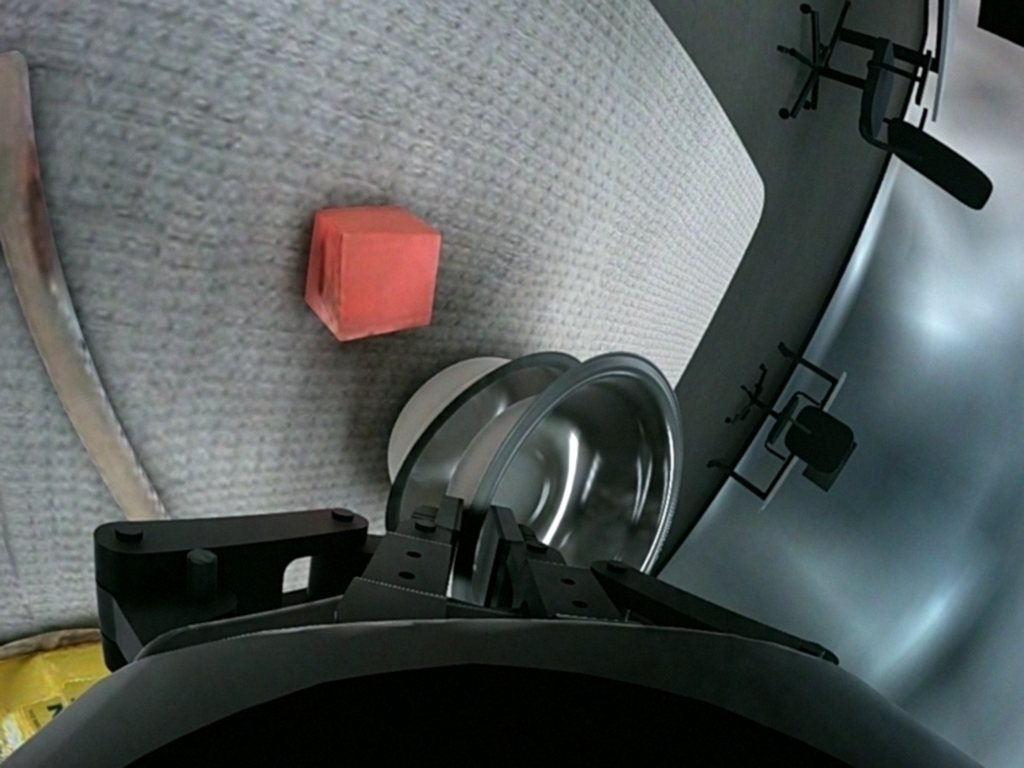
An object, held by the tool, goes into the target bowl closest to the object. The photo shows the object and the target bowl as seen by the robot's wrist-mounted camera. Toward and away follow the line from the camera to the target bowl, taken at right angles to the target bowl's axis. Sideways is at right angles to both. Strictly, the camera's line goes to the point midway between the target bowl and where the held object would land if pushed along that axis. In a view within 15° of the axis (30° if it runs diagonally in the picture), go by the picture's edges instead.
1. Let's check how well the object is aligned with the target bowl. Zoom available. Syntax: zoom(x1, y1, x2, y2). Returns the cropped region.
zoom(160, 250, 620, 710)
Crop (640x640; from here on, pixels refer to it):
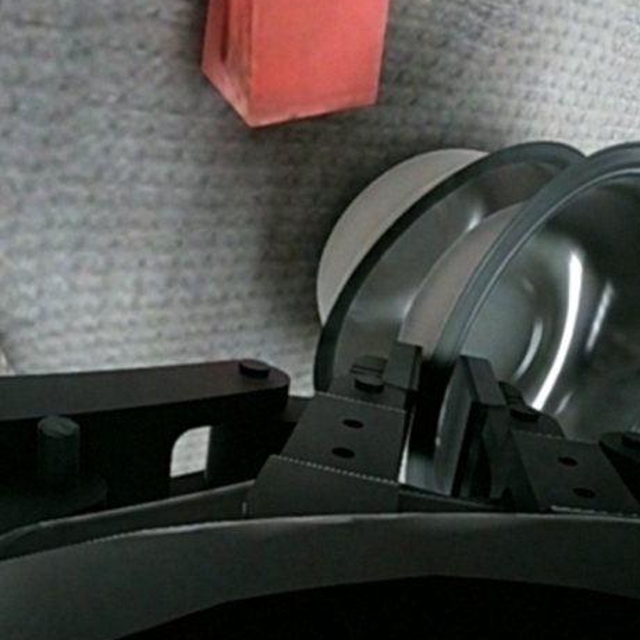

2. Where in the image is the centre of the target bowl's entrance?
(474, 304)

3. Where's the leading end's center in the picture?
(492, 336)

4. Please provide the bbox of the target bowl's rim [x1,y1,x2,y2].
[334, 162, 588, 424]

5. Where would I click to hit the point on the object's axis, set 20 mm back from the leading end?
(540, 359)

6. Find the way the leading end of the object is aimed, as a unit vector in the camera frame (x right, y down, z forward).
[-0.68, -0.18, 0.71]

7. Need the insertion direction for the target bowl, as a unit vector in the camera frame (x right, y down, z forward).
[-0.65, -0.51, 0.56]

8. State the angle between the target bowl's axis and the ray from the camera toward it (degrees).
61.2

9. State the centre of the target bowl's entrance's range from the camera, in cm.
24.3 cm

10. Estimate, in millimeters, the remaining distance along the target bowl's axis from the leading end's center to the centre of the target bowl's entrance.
26.4 mm

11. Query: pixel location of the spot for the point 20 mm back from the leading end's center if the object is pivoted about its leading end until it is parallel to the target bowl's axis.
(536, 378)

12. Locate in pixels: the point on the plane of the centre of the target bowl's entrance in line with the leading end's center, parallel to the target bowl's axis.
(440, 286)

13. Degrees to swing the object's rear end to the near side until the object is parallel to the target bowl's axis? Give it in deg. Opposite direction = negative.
-15.9

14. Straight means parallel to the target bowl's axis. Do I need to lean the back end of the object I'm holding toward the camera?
No.

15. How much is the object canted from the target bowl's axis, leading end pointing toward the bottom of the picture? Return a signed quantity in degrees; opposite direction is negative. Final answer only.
13.6

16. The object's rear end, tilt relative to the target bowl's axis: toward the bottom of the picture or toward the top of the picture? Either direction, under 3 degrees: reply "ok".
up

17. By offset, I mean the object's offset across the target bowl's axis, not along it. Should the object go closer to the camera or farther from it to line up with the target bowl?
Farther

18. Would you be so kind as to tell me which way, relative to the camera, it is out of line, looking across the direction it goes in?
Toward the camera

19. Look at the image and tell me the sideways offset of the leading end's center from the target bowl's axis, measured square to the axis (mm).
25.5
